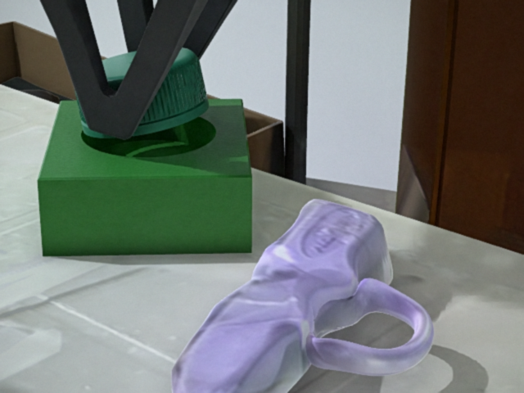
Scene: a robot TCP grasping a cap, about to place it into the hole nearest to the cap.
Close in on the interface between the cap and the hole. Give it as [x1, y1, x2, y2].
[0, 0, 290, 290]
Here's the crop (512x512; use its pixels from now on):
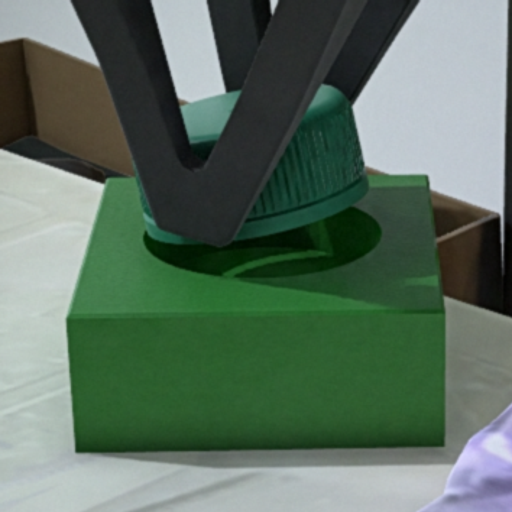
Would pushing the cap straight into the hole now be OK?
Not yet. Swing the cap's top 10° to the right and 6° nearer to the camera, pivoting on its leading end. Then push it straight in.
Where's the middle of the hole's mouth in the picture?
(263, 233)
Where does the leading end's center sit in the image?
(258, 207)
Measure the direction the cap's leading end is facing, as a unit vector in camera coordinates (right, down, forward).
[0.18, 0.93, 0.32]
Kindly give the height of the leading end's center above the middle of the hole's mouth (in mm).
5 mm
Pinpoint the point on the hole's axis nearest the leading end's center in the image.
(262, 207)
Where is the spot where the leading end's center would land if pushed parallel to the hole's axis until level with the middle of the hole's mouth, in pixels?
(259, 233)
